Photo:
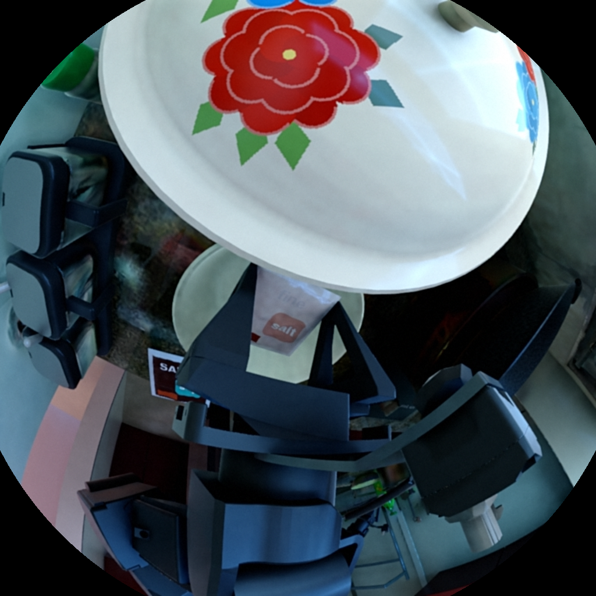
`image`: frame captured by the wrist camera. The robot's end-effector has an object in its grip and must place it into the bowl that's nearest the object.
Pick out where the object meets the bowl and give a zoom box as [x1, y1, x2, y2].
[140, 80, 480, 420]
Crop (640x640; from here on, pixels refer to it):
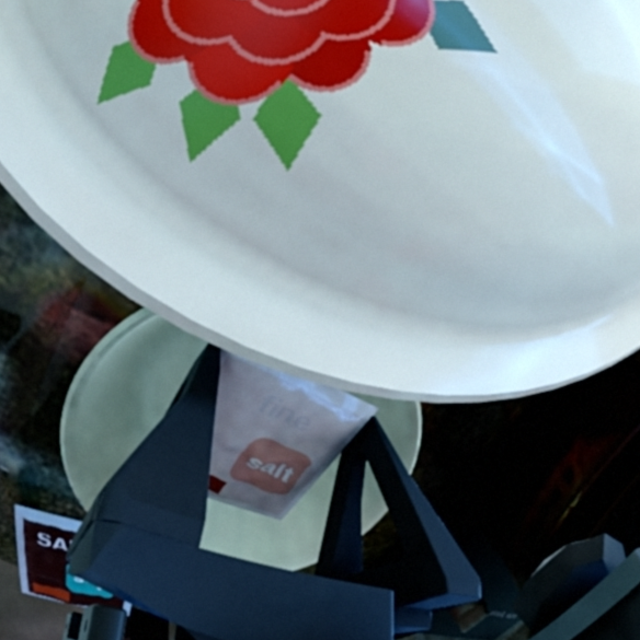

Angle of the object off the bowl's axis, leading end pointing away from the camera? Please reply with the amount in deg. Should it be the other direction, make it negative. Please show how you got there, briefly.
If it were straight, the object would be seen about 37° from end-on
It's seen about 41° from end-on
Its tail end leans 41 - 37 = 4° farther from the camera, so its leading end points closer to the camera
=> -4

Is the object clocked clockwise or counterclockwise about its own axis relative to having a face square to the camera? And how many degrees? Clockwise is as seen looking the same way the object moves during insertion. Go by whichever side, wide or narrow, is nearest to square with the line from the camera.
33° clockwise

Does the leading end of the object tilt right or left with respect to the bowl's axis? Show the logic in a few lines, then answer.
Leading end at (256, 444)
10 mm back along its center line: (258, 462)
If it were straight, that would be at (259, 460)
The difference has a component of 1.1 px left
At about 2.77 px/mm, that's 1.1 / 2.77 = 0.4 mm
Its tail end leans asin(0.4 / 10) = 2° that way, so its leading end points right
=> Right

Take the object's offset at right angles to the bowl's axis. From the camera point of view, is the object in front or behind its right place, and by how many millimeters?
In front, 20.9 mm

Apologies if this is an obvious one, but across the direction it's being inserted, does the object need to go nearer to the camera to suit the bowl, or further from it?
further

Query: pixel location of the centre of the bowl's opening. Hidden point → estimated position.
(245, 469)

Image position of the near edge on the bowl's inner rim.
(221, 293)

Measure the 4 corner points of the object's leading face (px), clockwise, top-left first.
(222, 334), (378, 408), (281, 520), (144, 476)

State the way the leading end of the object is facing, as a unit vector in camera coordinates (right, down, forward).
[-0.14, -0.60, 0.79]

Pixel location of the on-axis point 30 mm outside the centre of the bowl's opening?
(252, 519)

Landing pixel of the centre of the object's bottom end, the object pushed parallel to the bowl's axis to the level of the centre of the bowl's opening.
(253, 427)
